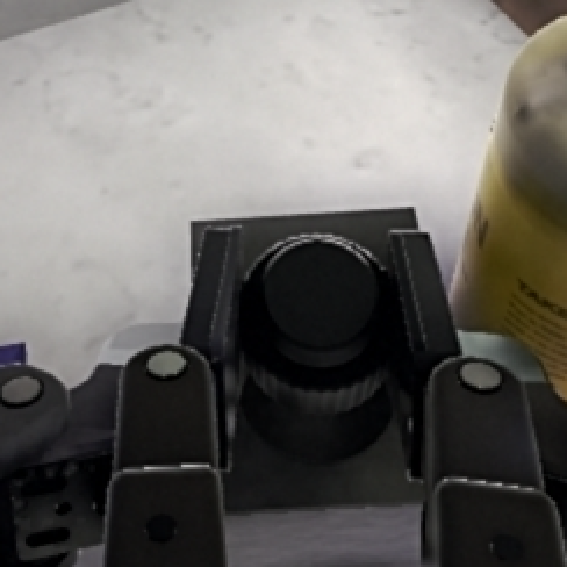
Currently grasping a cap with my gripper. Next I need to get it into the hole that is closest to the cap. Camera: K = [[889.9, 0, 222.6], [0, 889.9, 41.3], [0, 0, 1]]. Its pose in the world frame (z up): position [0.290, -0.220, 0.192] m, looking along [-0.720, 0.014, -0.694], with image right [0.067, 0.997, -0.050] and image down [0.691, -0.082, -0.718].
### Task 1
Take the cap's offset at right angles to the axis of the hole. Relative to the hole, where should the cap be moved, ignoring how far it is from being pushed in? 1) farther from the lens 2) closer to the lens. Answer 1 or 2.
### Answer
2
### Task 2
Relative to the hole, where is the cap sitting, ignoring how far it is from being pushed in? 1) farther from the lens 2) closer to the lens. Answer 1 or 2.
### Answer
1
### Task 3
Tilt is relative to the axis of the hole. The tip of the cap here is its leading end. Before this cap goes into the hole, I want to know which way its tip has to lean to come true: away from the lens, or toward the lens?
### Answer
Toward the lens
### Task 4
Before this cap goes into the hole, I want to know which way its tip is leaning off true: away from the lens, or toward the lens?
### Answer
Away from the lens
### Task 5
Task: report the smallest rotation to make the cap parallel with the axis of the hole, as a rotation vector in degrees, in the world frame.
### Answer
[-2, -8, 0]
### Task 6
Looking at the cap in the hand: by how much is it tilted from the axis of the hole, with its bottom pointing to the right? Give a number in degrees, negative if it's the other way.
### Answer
0.0
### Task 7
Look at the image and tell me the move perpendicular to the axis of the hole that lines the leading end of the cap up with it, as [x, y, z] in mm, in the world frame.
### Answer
[2.1, -0.1, 0.0]
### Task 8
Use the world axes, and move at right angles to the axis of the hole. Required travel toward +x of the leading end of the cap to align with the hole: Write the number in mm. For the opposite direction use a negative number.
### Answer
+2.1
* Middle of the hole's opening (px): (316, 380)
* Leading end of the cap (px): (316, 336)
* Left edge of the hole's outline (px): (236, 372)
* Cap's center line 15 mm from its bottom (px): (318, 304)
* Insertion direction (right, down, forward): [0.05, 0.72, 0.69]
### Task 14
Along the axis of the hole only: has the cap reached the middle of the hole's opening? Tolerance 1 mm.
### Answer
No
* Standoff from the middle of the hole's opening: 12.9 mm
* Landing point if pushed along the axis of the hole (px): (315, 369)
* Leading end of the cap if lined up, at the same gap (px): (318, 346)
